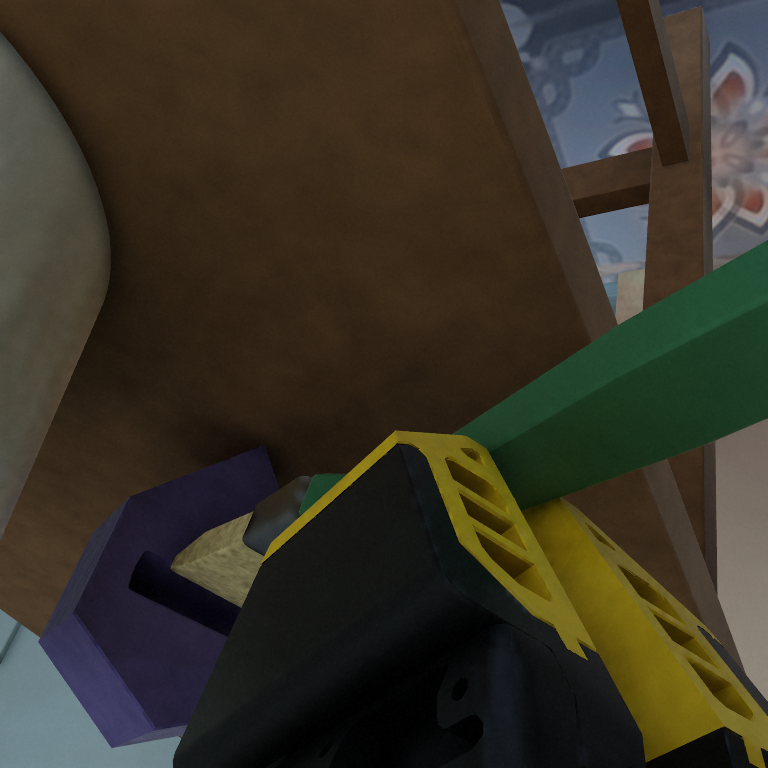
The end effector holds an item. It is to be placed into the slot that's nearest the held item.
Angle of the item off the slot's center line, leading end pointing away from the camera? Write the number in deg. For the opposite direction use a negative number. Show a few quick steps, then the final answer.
Leading end at (236, 596)
50 mm back along its center line: (316, 556)
If it were straight, that would be at (321, 545)
The difference has a component of 8.8 px toward the camera
At about 3.23 px/mm, that's 8.8 / 3.23 = 2.7 mm
Its rear end leans asin(2.7 / 50) = 3° that way, so its leading end points away from the camera
So: 3

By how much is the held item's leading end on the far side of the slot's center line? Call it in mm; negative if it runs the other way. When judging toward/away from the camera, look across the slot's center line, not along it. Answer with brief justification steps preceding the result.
Leading end at (236, 596), slot at (204, 601)
Gap along the axis ≈ 3.1 mm
Pushed straight in, it lands at (231, 598)
Its miss has a component of 25.1 px away from the camera
Scale that way ≈ 3.08 px/mm
Offset = 25.1 / 3.08 = 8.1 mm
So: 8.1

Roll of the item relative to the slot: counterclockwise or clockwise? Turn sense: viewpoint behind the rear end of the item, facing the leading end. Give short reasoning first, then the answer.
Across its leading end, its midline runs from (172, 561) to (296, 629)
Matched to the slot, that would run from (171, 563) to (297, 627)
So it's rolled about 2° clockwise
So: clockwise

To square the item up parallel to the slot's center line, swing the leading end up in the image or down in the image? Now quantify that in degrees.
down, 2°

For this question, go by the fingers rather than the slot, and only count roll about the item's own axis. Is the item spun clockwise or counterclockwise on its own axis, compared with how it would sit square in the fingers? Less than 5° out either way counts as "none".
none

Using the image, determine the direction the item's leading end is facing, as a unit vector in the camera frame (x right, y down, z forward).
[-0.54, 0.38, 0.75]

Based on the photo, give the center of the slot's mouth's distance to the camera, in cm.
27.4 cm

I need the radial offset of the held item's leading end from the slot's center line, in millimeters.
8.8 mm
